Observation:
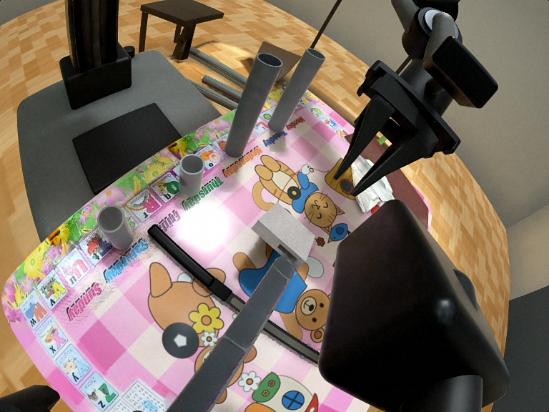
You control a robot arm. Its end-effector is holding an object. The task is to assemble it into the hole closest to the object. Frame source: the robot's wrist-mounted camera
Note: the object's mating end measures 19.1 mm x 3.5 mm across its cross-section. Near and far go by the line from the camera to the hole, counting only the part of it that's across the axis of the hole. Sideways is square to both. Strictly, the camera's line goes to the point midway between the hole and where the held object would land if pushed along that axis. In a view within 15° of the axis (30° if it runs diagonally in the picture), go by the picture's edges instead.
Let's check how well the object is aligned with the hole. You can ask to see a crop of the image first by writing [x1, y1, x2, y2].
[220, 200, 340, 320]
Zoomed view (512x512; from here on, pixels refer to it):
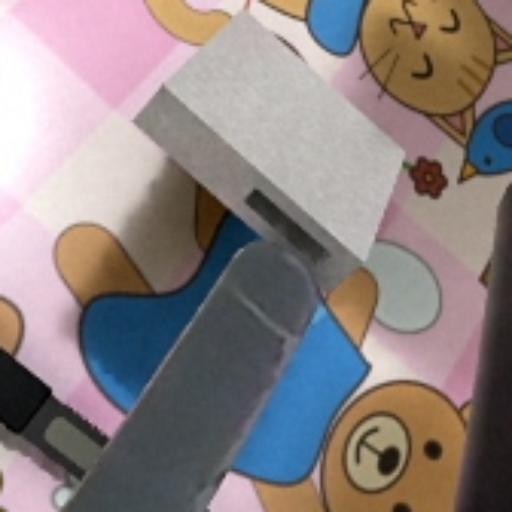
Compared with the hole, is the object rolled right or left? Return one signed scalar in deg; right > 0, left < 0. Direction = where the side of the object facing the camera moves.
2
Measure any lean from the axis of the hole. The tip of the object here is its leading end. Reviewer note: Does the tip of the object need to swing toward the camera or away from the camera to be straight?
The tip needs to swing 14° away from the camera.
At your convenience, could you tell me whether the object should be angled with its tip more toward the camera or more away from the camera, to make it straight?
Away
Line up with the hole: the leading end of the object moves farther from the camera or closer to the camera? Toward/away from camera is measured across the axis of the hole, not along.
closer
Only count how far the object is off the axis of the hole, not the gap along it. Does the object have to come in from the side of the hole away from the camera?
Yes
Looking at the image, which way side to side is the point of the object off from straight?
Right
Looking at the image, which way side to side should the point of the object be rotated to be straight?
Left
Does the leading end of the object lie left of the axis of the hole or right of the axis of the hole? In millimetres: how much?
3.5 mm right
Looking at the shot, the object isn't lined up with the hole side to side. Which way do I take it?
Left
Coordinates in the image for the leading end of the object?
(291, 259)
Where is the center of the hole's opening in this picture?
(287, 227)
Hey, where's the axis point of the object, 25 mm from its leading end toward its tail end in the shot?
(238, 347)
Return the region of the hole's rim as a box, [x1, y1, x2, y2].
[242, 187, 332, 267]
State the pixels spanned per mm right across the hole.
5.2
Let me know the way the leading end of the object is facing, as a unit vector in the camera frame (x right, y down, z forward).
[0.42, -0.47, 0.78]
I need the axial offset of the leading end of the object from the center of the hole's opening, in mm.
0.4
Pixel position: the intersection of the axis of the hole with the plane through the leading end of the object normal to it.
(287, 228)
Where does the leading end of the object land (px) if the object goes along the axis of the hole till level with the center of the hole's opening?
(291, 258)
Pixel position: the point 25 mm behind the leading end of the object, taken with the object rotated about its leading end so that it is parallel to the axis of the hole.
(254, 329)
